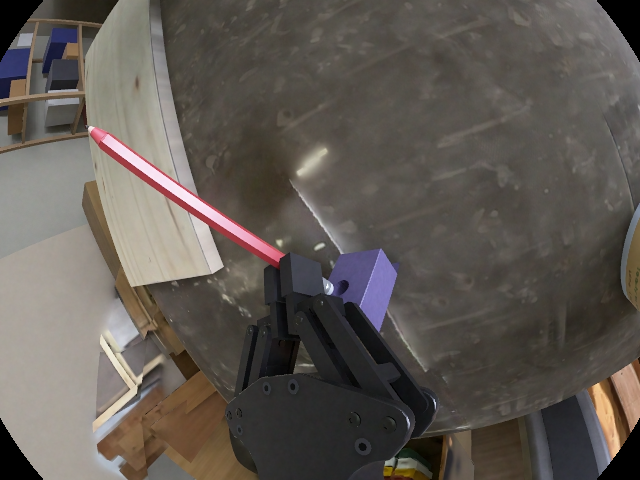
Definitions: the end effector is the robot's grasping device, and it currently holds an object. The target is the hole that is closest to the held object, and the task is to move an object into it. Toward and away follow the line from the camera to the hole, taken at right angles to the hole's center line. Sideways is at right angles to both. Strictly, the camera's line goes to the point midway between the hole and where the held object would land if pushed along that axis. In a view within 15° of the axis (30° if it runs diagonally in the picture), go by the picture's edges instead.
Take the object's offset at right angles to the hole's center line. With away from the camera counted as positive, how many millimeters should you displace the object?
5 mm
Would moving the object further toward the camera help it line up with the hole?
No
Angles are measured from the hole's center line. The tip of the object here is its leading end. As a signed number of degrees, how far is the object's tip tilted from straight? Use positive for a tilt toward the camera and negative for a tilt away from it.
-2°
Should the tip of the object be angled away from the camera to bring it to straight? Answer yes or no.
no
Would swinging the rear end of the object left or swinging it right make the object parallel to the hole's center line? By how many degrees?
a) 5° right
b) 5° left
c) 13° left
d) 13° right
d
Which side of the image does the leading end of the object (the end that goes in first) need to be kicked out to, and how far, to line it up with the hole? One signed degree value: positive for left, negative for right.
13°
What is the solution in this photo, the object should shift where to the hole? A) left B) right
B
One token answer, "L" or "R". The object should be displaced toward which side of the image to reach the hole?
R
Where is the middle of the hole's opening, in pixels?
(340, 287)
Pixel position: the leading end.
(329, 290)
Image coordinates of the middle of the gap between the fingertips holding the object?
(290, 258)
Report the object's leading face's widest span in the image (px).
14 px
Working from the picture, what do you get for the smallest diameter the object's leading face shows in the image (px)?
8 px
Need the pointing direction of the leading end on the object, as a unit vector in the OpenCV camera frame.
[0.70, 0.51, 0.50]
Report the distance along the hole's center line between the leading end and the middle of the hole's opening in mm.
7 mm
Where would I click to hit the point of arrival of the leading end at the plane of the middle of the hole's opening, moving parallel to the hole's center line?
(337, 299)
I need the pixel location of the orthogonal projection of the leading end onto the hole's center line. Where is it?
(332, 279)
